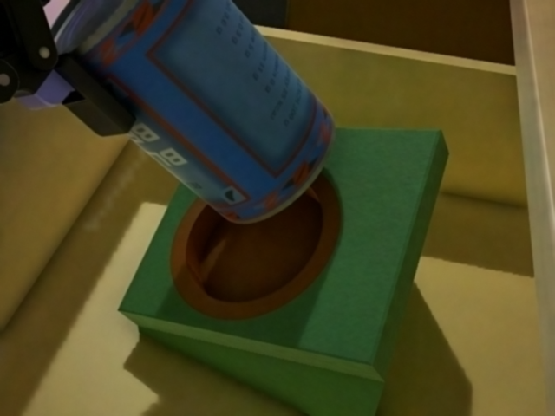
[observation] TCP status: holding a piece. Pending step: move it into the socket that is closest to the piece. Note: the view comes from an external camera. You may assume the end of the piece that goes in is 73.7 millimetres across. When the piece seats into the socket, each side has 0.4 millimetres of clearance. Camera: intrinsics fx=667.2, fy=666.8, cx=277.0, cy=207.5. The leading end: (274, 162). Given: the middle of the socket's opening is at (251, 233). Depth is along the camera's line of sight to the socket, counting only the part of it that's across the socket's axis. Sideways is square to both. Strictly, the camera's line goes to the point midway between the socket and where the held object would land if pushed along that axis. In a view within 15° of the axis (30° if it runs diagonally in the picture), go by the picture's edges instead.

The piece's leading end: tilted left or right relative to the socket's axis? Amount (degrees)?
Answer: 9.7° right
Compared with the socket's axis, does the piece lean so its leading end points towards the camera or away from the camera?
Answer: towards
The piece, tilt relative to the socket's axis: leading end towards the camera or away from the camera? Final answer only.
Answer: towards
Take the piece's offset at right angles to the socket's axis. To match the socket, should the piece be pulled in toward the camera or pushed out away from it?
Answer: Pulled in
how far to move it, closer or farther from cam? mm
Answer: closer, 16 mm
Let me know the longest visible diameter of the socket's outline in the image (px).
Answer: 151
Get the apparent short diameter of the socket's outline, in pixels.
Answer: 113
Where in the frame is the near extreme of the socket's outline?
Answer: (286, 284)
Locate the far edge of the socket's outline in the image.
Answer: (222, 190)
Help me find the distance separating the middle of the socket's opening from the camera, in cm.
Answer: 33.2 cm
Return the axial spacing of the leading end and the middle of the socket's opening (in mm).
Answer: 15
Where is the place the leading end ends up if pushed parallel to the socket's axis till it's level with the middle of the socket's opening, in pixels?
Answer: (286, 180)
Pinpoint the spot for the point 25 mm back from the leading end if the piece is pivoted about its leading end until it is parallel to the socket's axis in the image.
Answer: (253, 130)
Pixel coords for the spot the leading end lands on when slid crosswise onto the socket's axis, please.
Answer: (238, 217)
